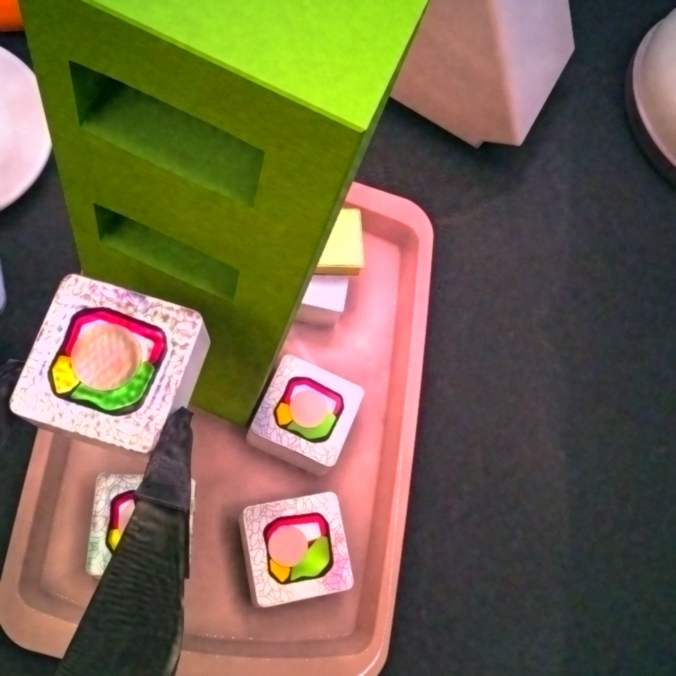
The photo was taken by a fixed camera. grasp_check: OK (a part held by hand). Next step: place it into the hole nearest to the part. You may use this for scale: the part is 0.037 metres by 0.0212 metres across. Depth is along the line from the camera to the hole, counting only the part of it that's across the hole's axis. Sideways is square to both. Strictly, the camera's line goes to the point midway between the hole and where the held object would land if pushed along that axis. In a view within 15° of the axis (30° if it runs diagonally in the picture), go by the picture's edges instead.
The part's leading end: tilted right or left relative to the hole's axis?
Left
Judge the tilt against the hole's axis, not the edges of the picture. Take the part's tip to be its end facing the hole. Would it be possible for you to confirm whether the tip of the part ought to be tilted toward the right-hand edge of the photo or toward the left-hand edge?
It ought to be tilted toward the right-hand edge.
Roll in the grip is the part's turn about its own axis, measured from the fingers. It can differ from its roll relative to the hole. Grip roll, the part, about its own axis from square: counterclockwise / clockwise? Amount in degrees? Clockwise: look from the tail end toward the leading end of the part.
1° counterclockwise
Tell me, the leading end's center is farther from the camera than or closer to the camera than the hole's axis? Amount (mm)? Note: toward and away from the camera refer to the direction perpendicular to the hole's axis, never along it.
4.5 mm farther
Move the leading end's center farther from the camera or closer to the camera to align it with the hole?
Closer
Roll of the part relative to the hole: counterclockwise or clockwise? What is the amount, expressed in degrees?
7° counterclockwise
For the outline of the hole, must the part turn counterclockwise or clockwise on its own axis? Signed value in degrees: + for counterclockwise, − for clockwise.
-7
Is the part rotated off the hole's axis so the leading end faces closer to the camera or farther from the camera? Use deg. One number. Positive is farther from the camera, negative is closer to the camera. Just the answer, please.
-4
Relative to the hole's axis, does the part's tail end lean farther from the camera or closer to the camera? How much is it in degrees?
4° farther
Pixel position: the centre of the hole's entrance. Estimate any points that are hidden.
(166, 255)
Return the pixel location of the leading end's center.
(142, 304)
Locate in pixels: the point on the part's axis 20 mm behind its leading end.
(114, 375)
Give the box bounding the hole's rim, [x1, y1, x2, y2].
[92, 201, 240, 303]
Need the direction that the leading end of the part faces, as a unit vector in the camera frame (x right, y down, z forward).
[0.29, -0.91, 0.28]
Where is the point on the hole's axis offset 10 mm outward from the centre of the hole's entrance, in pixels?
(149, 287)
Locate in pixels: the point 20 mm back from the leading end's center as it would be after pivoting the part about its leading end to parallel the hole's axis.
(106, 370)
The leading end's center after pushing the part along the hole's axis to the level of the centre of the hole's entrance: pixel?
(165, 261)
